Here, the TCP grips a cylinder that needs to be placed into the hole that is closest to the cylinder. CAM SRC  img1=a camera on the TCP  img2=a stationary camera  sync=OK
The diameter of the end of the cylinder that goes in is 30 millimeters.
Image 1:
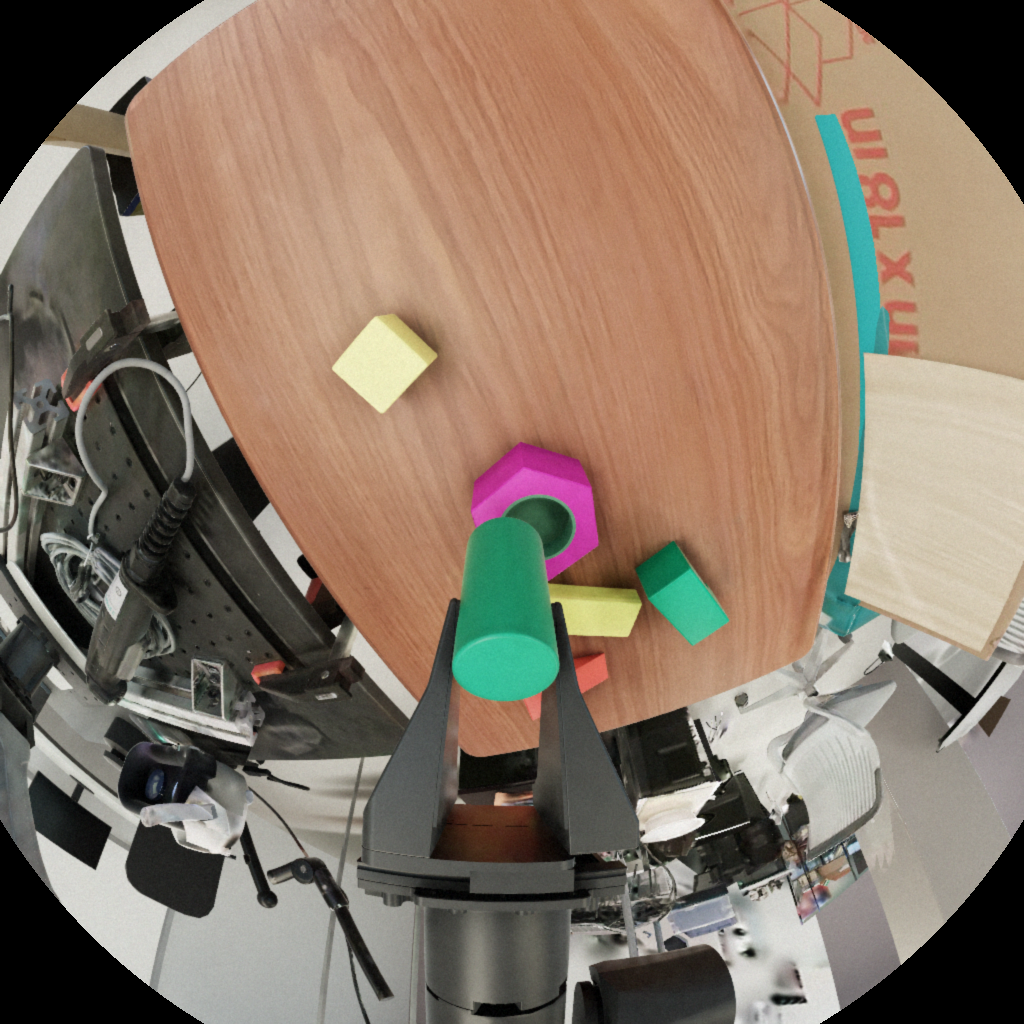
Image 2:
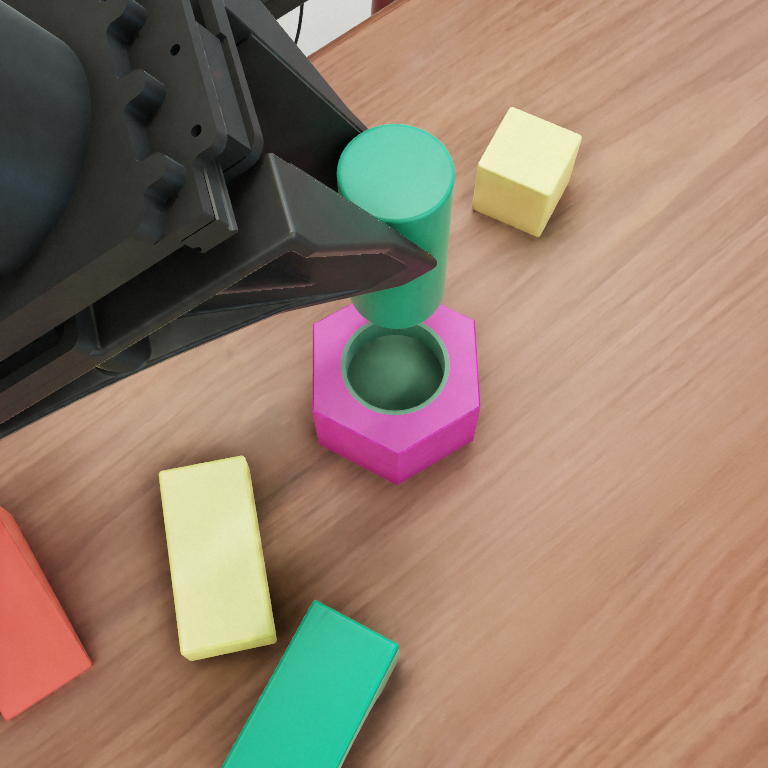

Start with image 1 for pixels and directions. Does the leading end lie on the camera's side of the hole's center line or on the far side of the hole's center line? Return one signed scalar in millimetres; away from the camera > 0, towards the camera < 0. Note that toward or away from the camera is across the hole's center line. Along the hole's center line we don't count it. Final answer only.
-6.8
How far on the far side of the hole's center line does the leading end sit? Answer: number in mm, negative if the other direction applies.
-6.8
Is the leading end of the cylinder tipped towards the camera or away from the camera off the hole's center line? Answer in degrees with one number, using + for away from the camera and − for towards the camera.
1
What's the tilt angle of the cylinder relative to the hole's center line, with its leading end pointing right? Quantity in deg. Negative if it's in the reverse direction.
0
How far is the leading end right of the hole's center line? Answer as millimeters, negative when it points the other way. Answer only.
-14.2
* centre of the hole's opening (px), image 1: (537, 529)
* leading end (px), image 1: (504, 549)
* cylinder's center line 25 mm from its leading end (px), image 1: (505, 589)
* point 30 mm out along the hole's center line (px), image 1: (543, 569)
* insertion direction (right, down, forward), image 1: [-0.03, -0.48, 0.87]
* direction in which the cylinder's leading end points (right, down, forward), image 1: [-0.02, -0.47, 0.88]
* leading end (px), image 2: (396, 286)
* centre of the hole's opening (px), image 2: (395, 364)
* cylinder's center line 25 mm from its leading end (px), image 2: (397, 244)
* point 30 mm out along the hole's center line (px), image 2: (395, 323)
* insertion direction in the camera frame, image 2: [0.01, 0.39, 0.92]
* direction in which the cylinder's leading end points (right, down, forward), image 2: [0.00, 0.39, 0.92]
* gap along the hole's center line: 23.5 mm
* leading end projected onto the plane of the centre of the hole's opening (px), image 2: (396, 320)
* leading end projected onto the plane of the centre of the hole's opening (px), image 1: (504, 519)
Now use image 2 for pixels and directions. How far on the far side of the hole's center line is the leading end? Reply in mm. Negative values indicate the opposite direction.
15.8
